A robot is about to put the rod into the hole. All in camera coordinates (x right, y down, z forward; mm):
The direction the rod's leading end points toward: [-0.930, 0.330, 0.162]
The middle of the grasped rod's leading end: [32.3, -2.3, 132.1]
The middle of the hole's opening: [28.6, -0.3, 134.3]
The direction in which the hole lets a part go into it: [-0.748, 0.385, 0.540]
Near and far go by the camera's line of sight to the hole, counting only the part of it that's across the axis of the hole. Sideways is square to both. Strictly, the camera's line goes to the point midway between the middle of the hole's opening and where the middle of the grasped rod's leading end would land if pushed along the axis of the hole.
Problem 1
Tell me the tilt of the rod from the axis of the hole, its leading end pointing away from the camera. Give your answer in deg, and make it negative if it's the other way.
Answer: -24

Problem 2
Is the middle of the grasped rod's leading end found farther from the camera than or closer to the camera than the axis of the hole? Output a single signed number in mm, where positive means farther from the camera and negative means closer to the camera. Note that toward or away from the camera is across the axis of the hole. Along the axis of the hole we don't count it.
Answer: 0.4

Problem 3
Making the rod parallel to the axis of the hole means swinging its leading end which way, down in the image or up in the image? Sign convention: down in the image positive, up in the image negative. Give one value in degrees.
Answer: 5
